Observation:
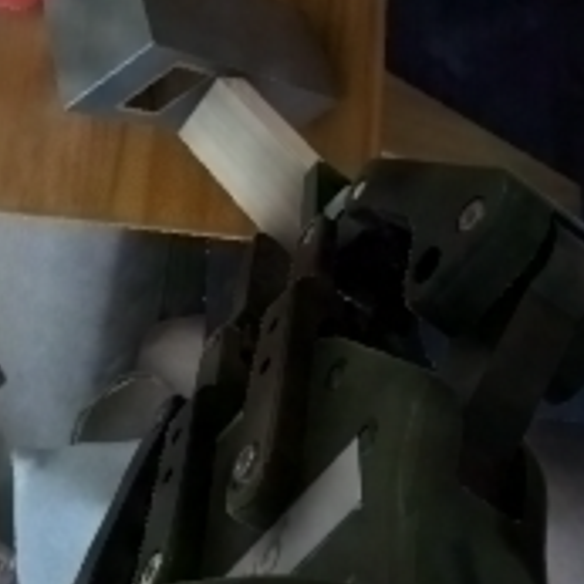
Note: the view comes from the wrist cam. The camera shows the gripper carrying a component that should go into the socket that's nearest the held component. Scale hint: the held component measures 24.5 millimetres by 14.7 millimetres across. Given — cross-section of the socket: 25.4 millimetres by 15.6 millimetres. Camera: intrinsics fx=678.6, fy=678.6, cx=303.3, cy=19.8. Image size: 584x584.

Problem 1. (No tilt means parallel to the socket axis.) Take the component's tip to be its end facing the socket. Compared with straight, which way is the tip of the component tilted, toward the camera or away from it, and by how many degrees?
Away from the camera, 4.8°
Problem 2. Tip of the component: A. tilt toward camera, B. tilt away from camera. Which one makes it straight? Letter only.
A
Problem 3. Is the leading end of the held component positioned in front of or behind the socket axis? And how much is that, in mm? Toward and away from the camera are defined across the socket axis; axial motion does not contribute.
Unclear from this view: somewhere between 4.0 mm behind and 14.0 mm behind. I'd look again from closer, or from another side.
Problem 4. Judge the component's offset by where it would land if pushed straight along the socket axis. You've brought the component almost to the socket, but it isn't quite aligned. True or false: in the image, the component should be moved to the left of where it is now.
True
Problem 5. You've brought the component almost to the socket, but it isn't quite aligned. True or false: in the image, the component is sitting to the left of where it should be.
False
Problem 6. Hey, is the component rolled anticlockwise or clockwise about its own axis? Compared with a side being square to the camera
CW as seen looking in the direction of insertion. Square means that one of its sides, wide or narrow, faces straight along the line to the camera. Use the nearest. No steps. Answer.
Anticlockwise
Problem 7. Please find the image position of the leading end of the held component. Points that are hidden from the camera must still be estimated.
(210, 105)
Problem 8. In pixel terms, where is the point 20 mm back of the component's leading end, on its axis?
(248, 146)
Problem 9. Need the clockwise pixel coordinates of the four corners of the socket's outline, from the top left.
(121, 105), (176, 65), (210, 75), (156, 112)
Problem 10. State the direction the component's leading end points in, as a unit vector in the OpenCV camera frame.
[-0.67, -0.60, 0.43]
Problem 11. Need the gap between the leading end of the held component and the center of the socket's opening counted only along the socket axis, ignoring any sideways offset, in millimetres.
6.2
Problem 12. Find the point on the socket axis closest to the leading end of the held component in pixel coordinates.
(170, 107)
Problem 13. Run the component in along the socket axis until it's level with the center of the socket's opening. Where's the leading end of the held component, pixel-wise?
(205, 89)
